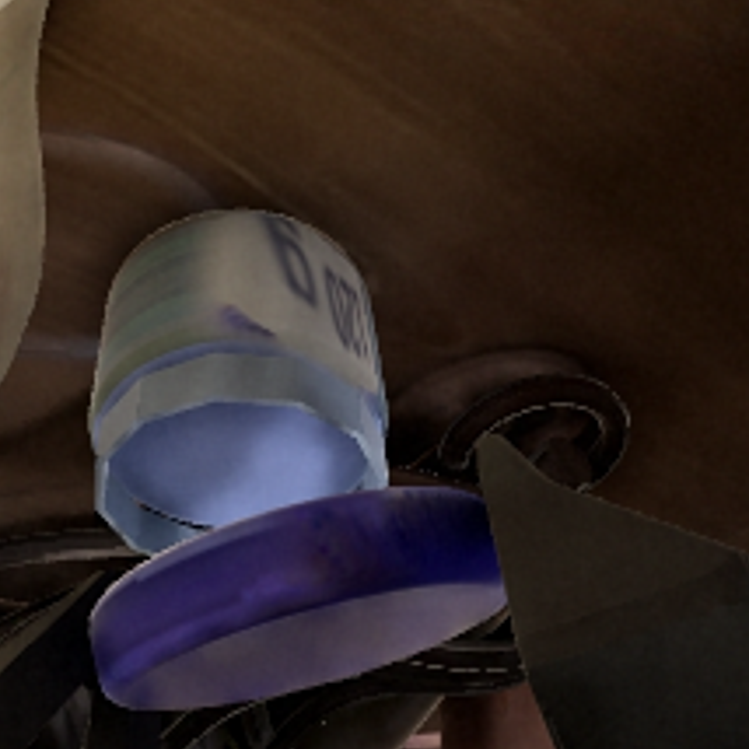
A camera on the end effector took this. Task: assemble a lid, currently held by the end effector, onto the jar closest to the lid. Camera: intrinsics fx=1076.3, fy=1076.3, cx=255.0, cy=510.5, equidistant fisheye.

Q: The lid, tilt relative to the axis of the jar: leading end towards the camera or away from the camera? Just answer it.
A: towards
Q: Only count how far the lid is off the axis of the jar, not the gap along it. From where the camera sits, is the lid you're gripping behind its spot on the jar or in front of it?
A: In front
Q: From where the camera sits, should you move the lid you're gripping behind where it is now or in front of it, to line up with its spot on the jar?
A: Behind
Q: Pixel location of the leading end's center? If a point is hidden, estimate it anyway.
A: (295, 564)
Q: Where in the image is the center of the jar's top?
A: (239, 495)
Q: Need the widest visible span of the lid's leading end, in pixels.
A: 412 px
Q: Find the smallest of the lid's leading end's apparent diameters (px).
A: 111 px
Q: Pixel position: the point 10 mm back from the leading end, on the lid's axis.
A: (312, 632)
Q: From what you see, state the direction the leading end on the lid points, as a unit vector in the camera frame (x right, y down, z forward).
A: [-0.23, -0.92, 0.32]
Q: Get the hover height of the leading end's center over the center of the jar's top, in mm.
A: 35 mm
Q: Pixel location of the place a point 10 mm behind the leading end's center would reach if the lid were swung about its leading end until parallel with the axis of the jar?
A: (297, 625)
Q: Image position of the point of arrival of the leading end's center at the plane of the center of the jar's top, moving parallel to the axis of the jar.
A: (288, 384)
